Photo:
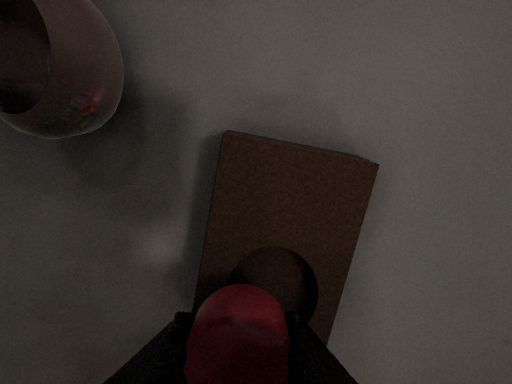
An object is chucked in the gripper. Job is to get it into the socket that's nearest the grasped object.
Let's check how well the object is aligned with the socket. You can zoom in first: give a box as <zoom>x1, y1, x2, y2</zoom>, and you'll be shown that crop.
<zoom>150, 144, 390, 384</zoom>
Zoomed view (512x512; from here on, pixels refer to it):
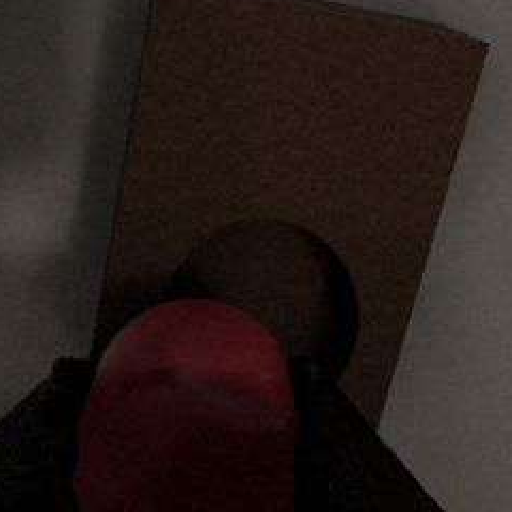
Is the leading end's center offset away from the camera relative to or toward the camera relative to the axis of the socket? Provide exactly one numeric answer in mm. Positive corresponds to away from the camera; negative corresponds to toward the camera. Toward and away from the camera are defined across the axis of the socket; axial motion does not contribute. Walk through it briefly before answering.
Leading end at (190, 413), socket at (257, 332)
Gap along the axis ≈ 10.0 mm
Pushed straight in, it lands at (193, 368)
Its miss has a component of 35.2 px away from the camera
Scale that way ≈ 5.94 px/mm
Offset = 35.2 / 5.94 = 5.9 mm
So: 5.9
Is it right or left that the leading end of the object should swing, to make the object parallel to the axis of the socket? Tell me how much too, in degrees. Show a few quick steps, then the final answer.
Leading end at (190, 413)
10 mm back along its center line: (186, 468)
If it were straight, that would be at (187, 469)
The difference has a component of 0.7 px left
At about 8.22 px/mm, that's 0.7 / 8.22 = 0.1 mm
Its rear end leans asin(0.1 / 10) = 1° that way, so its leading end points right
So: left, 1°
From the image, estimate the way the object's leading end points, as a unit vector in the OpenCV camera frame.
[0.00, -0.23, 0.97]
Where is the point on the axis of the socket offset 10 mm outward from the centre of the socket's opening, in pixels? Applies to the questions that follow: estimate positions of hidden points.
(261, 374)
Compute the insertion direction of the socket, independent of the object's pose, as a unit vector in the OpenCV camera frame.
[-0.01, -0.24, 0.97]
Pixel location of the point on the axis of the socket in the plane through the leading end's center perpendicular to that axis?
(261, 374)
